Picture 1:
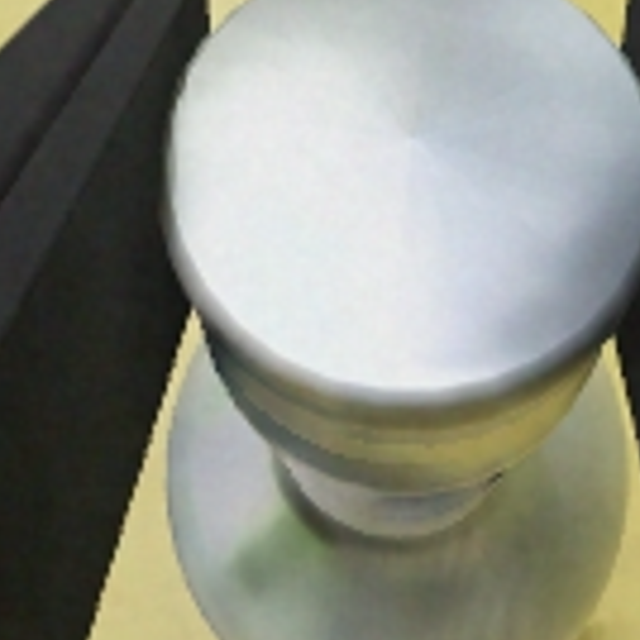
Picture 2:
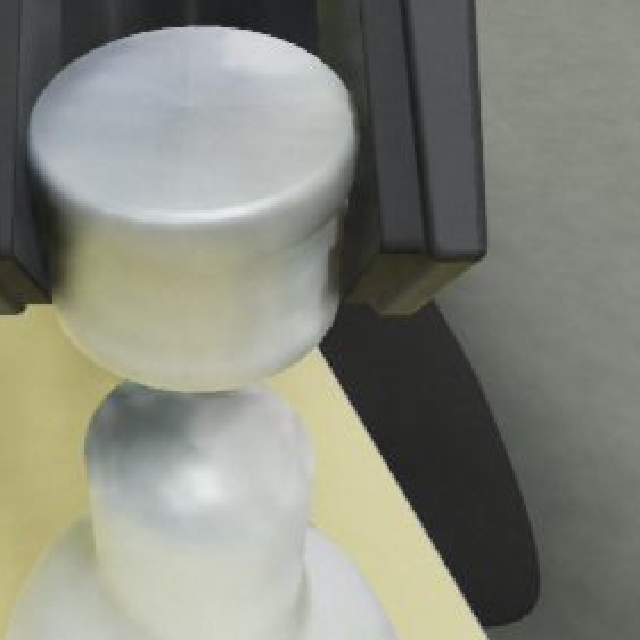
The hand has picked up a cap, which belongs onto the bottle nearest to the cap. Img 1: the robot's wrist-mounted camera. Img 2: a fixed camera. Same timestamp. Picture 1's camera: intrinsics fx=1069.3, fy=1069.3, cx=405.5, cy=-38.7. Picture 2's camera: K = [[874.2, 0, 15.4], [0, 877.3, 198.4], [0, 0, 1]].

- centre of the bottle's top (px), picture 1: (398, 357)
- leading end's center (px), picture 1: (403, 280)
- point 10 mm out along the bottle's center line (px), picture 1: (398, 331)
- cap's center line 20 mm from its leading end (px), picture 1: (411, 155)
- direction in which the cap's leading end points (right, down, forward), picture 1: [-0.02, 0.60, 0.80]
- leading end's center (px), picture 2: (191, 283)
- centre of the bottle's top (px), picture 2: (196, 446)
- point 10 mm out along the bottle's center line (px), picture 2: (195, 389)
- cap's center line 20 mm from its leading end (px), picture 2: (186, 128)
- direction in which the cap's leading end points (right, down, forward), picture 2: [0.15, 0.75, 0.64]
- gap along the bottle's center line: 26.0 mm
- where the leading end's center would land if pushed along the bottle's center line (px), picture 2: (193, 445)
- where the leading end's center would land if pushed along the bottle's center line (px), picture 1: (402, 358)
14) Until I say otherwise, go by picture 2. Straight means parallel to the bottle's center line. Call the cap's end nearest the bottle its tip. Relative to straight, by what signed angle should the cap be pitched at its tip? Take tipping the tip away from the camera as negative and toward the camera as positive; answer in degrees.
+4.8°
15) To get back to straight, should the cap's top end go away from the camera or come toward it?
Away
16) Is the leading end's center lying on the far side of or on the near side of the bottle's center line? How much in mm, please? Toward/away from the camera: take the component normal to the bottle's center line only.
far side, 0.1 mm
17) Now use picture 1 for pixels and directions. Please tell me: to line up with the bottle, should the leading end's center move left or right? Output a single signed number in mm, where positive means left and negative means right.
0.4
